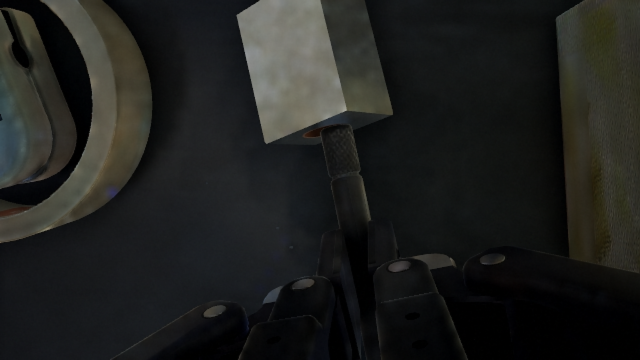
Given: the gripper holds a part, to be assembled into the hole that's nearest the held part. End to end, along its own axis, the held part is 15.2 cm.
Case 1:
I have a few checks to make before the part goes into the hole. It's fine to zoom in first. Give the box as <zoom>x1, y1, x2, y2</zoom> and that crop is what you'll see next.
<zoom>240, 90, 420, 270</zoom>
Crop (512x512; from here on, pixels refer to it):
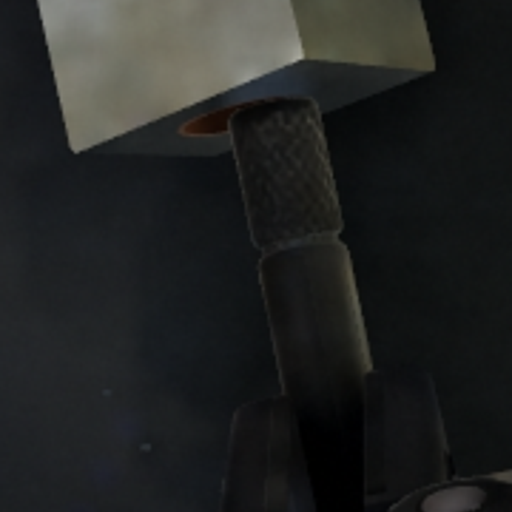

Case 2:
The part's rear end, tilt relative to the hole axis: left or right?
left

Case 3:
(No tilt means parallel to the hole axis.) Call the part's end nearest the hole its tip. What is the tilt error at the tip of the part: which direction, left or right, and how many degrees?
Right, 2°

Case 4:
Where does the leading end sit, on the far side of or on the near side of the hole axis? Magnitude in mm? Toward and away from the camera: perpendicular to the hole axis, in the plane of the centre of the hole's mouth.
8 mm to the near side
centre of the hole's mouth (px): (245, 116)
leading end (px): (271, 105)
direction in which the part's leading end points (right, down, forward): [-0.20, -0.98, 0.07]
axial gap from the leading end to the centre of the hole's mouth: 1 mm
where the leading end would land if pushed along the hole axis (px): (268, 93)
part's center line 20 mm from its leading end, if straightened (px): (317, 299)
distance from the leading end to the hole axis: 9 mm
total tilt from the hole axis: 4 degrees
